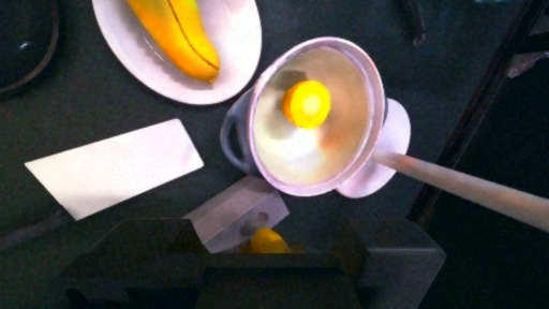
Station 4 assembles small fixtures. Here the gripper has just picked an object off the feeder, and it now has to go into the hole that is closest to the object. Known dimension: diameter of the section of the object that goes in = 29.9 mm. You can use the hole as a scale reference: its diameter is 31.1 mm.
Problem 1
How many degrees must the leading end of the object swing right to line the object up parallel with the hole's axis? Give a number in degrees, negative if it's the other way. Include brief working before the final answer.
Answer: Leading end at (261, 229)
20 mm back along its center line: (267, 250)
If it were straight, that would be at (271, 247)
The difference has a component of 5.2 px left
At about 1.22 px/mm, that's 5.2 / 1.22 = 4.3 mm
Its back end leans asin(4.3 / 20) = 12° that way, so its leading end points right
Answer: -12
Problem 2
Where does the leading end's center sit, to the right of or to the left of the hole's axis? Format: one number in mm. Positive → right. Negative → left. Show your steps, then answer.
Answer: Leading end at (261, 229), hole at (254, 224)
Gap along the axis ≈ 6.0 mm
Pushed straight in, it lands at (258, 224)
Its miss has a component of 3.0 px right
Scale that way ≈ 1.08 px/mm
Offset = 3.0 / 1.08 = 2.8 mm
Answer: 2.8
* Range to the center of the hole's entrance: 17.3 cm
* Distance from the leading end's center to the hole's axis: 4.3 mm
